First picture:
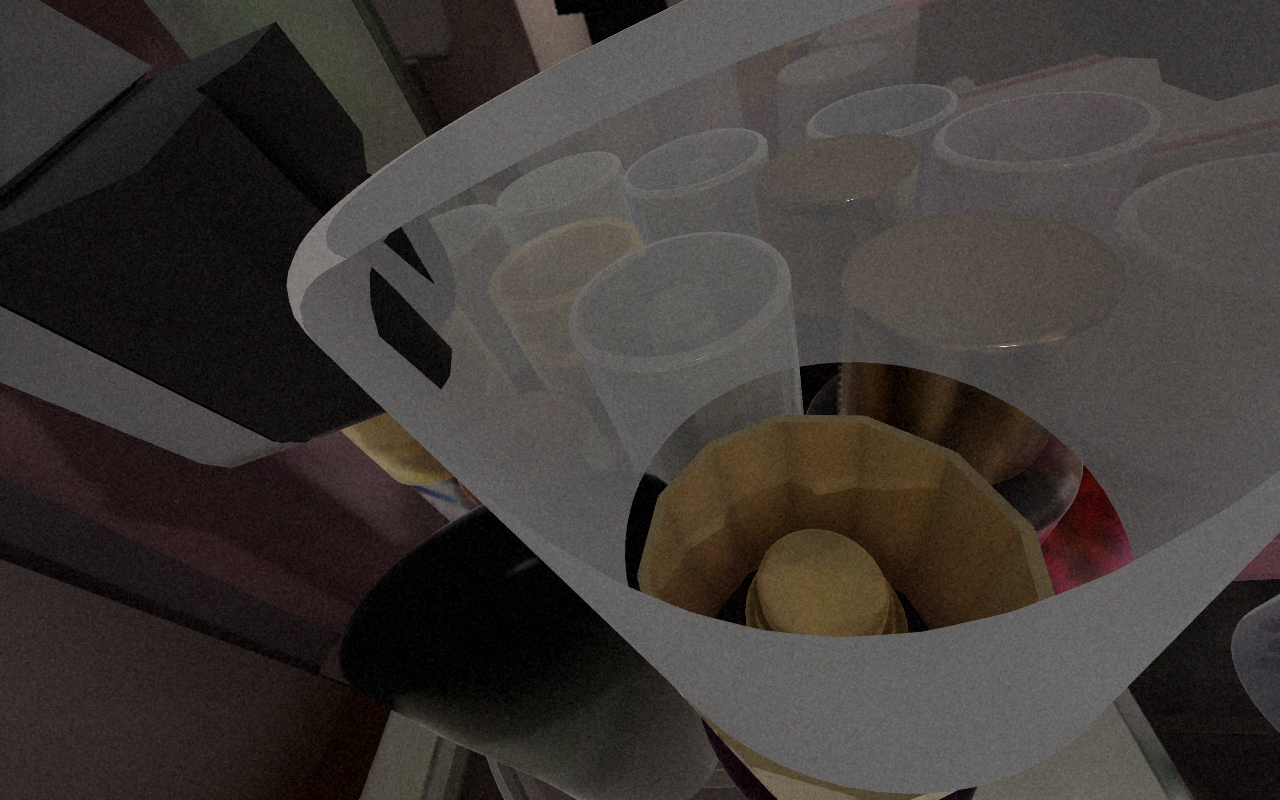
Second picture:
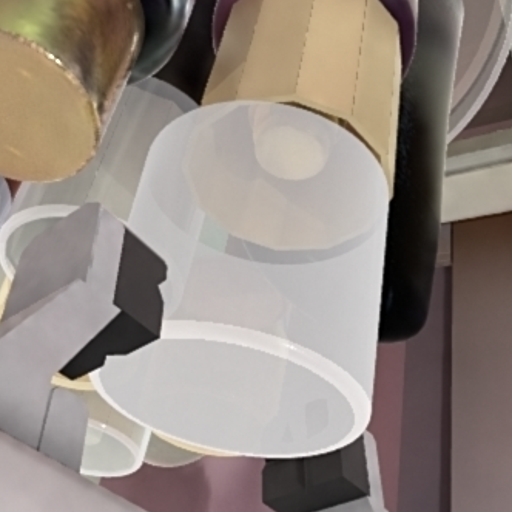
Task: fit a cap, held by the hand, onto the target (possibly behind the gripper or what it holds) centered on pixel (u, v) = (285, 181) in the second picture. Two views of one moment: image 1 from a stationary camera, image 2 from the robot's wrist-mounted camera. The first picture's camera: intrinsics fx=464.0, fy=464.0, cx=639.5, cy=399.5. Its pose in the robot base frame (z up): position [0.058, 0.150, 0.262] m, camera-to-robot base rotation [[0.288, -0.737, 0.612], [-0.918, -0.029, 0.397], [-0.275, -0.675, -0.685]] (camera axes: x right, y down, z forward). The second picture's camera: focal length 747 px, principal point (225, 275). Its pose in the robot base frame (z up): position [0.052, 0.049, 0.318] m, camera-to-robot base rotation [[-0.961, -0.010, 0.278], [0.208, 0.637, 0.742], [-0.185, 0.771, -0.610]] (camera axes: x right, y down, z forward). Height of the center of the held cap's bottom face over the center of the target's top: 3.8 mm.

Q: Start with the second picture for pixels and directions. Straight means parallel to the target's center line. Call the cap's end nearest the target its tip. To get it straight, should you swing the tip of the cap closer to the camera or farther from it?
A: farther

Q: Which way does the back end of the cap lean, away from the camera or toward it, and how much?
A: Away from the camera, 5 degrees.

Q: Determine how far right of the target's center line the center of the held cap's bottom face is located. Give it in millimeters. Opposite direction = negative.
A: -4

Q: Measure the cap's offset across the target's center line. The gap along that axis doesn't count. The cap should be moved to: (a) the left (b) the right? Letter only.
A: b

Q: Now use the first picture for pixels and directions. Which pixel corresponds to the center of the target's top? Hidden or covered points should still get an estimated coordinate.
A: (819, 554)

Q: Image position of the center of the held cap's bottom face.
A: (828, 510)

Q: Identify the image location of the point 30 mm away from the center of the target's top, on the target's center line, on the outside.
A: (815, 360)

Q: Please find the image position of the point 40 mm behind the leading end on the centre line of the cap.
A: (764, 137)

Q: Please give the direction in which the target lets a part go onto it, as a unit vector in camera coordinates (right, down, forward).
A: [0.27, 0.68, 0.68]

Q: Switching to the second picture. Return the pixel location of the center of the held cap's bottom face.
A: (264, 192)

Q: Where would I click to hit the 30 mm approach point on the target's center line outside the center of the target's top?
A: (262, 298)

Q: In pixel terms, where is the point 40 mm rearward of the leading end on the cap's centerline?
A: (229, 370)

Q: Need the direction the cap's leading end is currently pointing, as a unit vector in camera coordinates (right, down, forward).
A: [0.18, -0.82, 0.54]

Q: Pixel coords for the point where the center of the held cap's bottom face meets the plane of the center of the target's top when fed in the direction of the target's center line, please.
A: (267, 179)

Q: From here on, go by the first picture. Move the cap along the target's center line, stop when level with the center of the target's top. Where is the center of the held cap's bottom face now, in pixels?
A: (828, 527)
